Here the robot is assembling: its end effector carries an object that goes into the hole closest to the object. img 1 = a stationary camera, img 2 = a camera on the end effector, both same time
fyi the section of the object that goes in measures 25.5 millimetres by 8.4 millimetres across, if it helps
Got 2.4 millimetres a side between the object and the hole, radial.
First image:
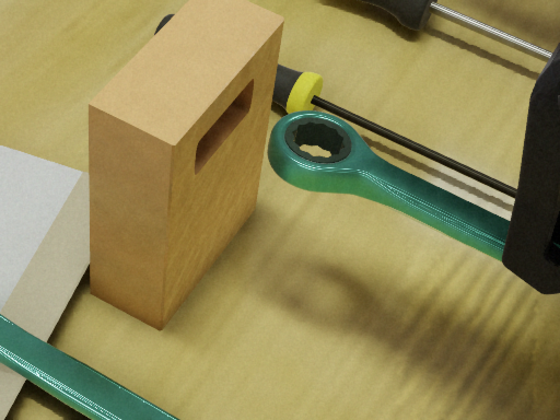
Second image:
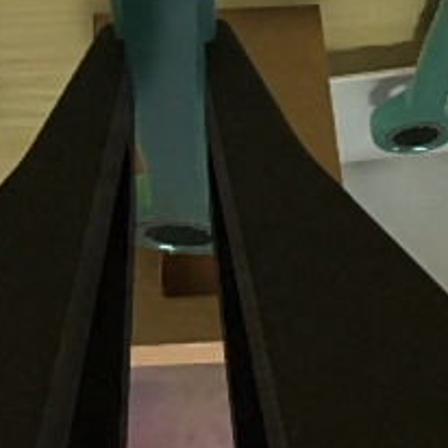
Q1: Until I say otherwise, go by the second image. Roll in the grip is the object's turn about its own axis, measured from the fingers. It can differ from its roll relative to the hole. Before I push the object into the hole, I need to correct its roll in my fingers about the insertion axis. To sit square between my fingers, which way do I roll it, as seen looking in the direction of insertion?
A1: Counterclockwise
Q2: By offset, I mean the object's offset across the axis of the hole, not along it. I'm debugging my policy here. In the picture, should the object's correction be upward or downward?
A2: Downward
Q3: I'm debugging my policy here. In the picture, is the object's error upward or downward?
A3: Upward
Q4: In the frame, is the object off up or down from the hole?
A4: up
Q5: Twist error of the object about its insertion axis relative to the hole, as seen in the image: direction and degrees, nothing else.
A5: clockwise 8°
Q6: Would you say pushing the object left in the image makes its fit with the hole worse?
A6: Yes
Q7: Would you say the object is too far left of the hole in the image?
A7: Yes
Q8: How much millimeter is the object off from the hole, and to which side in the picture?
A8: 9.8 mm to the left
